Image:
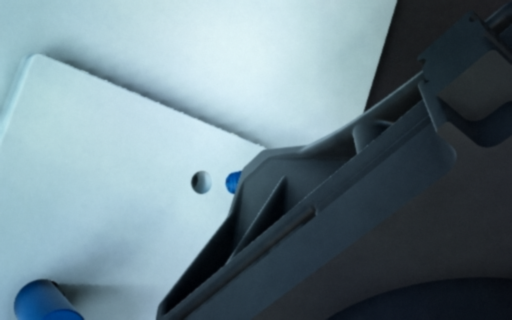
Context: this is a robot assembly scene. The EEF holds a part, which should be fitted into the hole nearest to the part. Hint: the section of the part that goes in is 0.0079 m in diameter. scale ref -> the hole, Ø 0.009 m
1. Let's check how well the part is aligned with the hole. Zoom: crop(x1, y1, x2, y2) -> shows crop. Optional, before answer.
crop(160, 150, 260, 250)
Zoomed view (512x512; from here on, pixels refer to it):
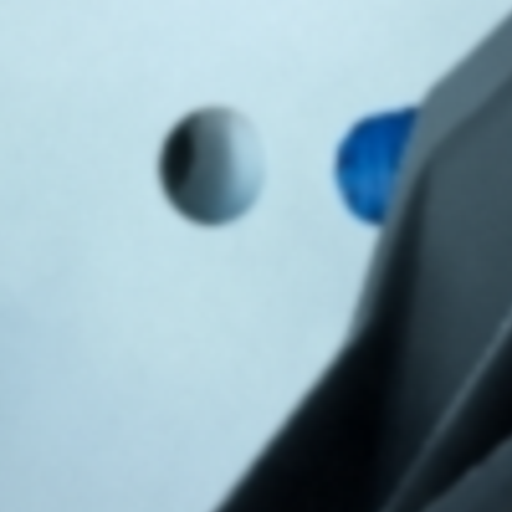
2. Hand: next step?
Tilt the part's back end 11.5° toward the bottom of the picture and 3.7° to the near side, pivoting on its leading end. Shift the part 1.7 mm toward the bottom of the picture and 3.2 mm to the near side. Then push it straight in.
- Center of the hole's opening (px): [215, 165]
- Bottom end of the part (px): [379, 170]
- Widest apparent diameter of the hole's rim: 117 px
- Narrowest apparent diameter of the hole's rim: 104 px
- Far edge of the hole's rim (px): [267, 174]
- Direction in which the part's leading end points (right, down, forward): [-0.58, 0.14, 0.80]
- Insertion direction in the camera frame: [-0.50, -0.04, 0.86]
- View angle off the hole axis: 25.3°
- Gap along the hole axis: 20.3 mm
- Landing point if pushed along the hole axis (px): [256, 150]
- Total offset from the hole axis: 3.6 mm
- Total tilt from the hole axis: 12.1°
